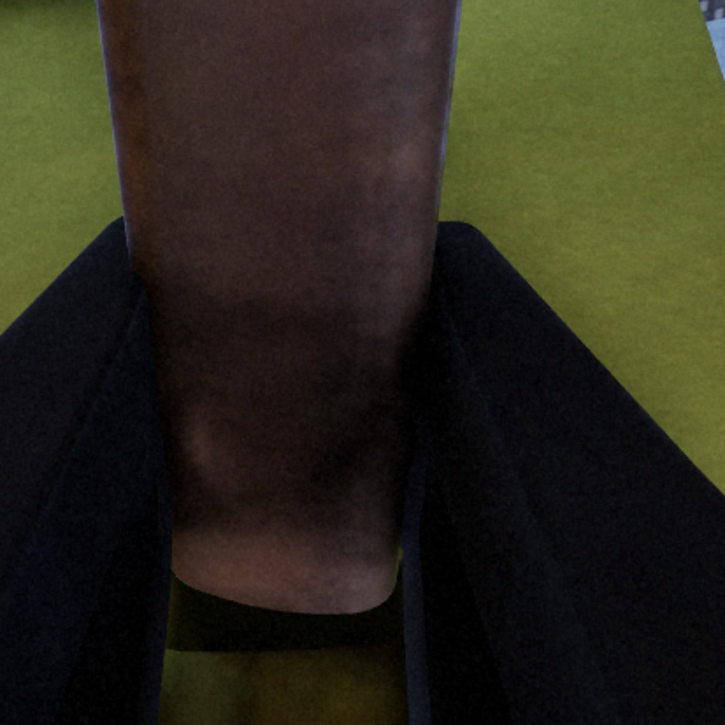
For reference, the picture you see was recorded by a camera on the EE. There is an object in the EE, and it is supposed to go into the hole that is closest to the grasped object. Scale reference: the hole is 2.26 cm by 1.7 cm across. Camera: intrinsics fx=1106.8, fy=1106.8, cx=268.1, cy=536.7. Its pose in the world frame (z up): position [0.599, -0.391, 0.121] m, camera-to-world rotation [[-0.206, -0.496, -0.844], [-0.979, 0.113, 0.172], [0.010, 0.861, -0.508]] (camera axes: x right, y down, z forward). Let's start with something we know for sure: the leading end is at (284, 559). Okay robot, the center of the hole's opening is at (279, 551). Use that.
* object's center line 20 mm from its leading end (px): (283, 377)
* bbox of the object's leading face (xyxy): [193, 499, 375, 624]
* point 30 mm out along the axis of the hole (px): (232, 282)
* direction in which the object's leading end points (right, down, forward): [0.02, 0.59, 0.81]
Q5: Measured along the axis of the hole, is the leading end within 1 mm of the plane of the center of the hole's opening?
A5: yes
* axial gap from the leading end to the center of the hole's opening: 1 mm
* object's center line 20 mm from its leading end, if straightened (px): (257, 401)
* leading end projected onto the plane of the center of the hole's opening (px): (285, 565)
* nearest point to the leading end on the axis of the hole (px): (278, 546)
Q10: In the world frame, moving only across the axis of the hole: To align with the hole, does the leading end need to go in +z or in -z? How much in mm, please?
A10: -z, 1 mm
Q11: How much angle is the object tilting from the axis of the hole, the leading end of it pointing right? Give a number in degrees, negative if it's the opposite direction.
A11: -5
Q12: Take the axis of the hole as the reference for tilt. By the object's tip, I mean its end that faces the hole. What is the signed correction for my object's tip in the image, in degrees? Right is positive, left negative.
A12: 5°
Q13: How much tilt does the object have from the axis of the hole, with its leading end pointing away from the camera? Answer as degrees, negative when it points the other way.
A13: -5
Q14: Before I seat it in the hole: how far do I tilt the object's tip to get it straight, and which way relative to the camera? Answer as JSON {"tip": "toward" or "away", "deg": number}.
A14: {"tip": "away", "deg": 5}
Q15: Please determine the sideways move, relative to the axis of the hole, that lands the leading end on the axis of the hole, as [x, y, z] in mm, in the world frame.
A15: [0.0, 0.4, -1.3]
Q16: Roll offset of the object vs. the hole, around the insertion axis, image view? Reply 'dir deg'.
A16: cw 11
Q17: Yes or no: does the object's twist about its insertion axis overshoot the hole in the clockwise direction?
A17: Yes
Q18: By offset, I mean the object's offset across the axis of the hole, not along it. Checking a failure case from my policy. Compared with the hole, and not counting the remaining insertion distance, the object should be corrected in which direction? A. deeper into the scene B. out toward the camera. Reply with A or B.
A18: A
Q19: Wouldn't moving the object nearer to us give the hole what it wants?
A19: No
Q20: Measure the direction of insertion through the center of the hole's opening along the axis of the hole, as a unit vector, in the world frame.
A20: [-0.99, 0.11, 0.00]
